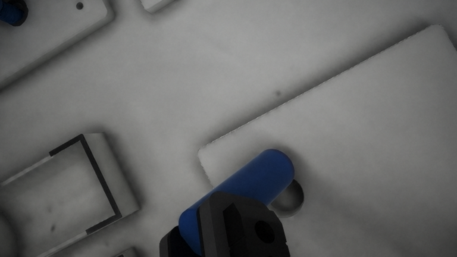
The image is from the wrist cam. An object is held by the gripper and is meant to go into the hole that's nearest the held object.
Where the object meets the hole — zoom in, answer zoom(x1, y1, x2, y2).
zoom(180, 107, 330, 257)
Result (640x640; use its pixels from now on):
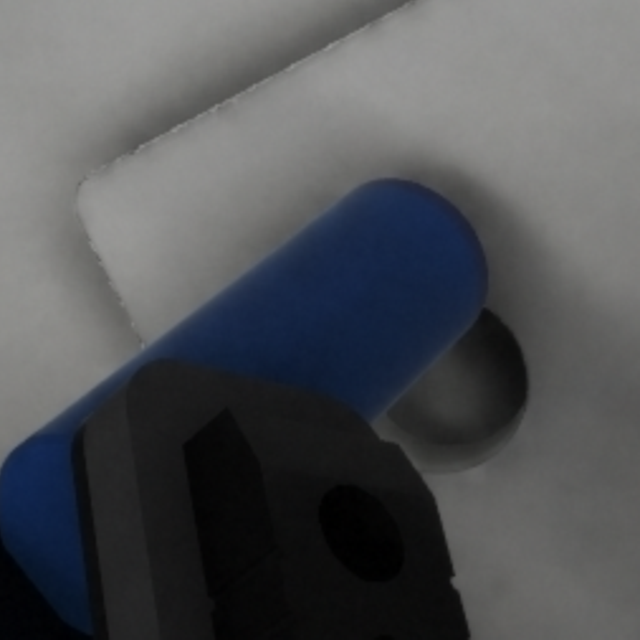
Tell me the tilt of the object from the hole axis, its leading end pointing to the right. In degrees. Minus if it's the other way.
20
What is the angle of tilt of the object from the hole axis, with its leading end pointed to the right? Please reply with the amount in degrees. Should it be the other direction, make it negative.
20
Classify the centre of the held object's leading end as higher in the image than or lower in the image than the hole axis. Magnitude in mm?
11.8 mm higher
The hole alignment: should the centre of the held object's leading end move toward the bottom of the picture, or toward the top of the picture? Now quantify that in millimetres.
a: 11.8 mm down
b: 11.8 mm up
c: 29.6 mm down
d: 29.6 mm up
a
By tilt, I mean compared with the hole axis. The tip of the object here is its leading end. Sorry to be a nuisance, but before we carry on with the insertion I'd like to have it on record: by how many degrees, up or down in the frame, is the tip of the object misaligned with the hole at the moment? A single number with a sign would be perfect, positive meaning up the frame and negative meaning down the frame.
+18°
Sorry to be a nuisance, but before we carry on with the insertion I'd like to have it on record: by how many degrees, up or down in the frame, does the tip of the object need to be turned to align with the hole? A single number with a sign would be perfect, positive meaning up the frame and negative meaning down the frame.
-18°
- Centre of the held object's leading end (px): (407, 260)
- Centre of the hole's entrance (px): (435, 382)
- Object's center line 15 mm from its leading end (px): (328, 329)
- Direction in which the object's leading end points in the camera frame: [0.52, -0.31, 0.80]
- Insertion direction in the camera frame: [0.21, -0.01, 0.98]
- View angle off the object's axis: 35°
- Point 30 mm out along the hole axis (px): (398, 441)
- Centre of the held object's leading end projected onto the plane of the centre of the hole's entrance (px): (415, 253)
